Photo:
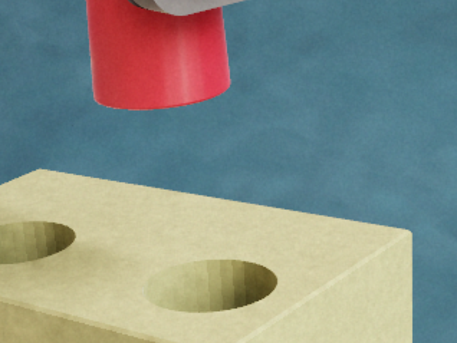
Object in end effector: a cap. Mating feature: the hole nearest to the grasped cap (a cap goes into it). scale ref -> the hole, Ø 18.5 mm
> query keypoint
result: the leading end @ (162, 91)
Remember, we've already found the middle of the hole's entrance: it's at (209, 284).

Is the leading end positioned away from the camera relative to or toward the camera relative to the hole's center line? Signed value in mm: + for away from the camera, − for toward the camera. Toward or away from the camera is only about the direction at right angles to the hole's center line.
-0.3
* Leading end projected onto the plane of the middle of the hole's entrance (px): (179, 287)
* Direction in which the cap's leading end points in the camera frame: [0.11, 0.91, 0.40]
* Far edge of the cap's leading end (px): (161, 75)
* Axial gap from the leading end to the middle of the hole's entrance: 27.4 mm
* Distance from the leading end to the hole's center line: 4.2 mm
